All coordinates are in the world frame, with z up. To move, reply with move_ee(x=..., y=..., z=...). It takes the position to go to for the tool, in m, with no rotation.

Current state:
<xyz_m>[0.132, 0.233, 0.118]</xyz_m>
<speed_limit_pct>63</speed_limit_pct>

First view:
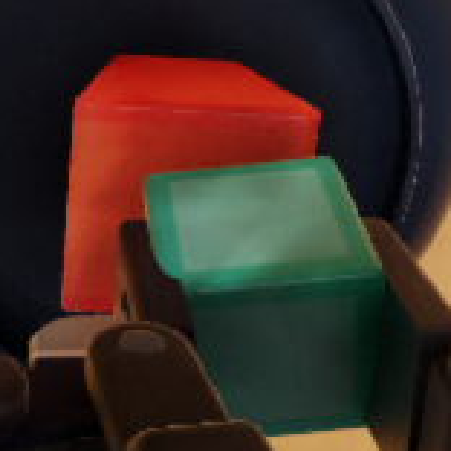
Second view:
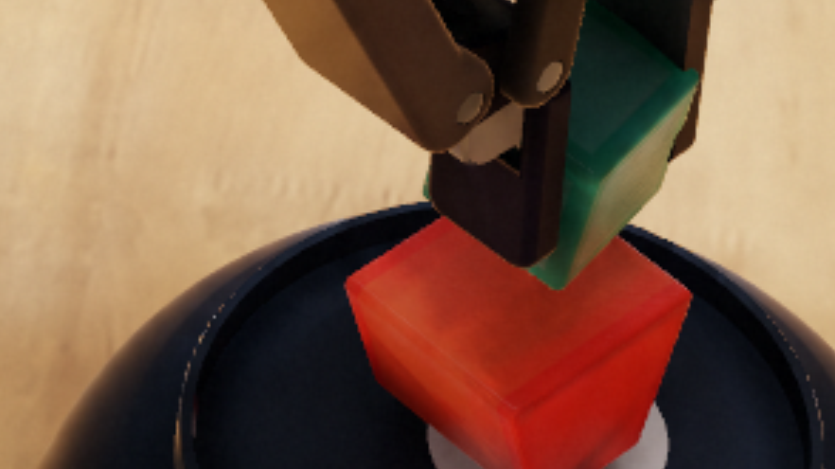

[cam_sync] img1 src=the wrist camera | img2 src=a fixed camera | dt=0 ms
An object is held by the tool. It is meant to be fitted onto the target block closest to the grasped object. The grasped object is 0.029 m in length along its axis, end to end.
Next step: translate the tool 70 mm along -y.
move_ee(x=0.132, y=0.163, z=0.118)
